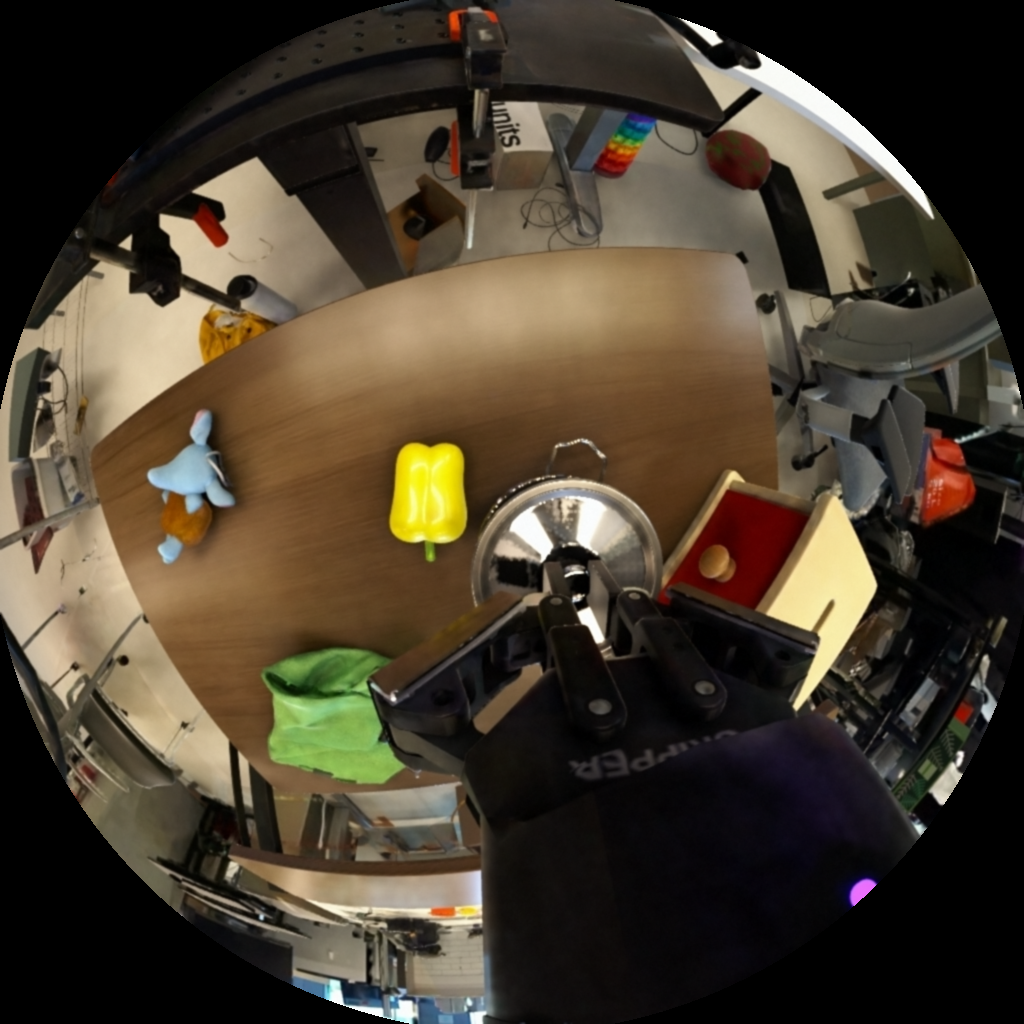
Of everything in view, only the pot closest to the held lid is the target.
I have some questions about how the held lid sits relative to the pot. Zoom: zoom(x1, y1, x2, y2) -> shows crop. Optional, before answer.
zoom(390, 420, 690, 720)
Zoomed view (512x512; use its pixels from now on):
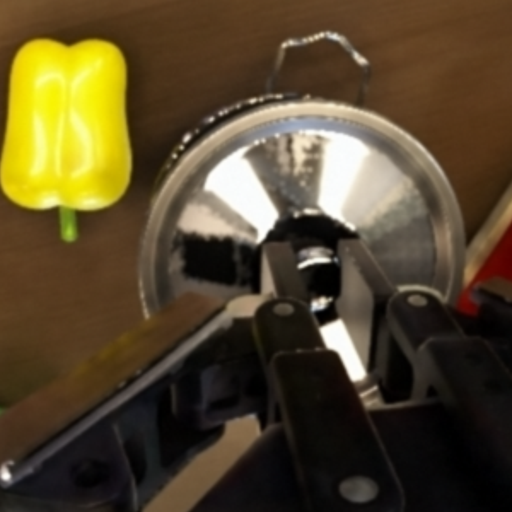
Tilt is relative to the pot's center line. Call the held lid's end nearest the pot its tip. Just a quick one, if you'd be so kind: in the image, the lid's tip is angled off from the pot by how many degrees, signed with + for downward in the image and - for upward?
+11°
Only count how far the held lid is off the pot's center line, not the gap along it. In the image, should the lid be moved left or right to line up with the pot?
Right
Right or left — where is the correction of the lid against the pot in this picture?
Right
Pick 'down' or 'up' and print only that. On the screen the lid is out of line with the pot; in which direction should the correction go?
down
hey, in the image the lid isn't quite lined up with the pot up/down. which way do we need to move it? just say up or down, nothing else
down
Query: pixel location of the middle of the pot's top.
x=283, y=230
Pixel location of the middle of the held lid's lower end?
x=307, y=268
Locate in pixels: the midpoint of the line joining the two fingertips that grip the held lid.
x=311, y=272
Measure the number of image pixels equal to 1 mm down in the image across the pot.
2.6
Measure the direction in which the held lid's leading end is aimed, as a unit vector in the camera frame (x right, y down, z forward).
[-0.02, -0.07, 1.00]
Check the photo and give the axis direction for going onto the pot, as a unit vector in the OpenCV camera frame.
[-0.15, -0.26, 0.95]
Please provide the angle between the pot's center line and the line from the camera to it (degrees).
27°
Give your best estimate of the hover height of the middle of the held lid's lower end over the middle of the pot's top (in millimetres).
44 mm
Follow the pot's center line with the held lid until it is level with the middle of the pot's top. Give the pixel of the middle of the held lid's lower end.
x=271, y=216
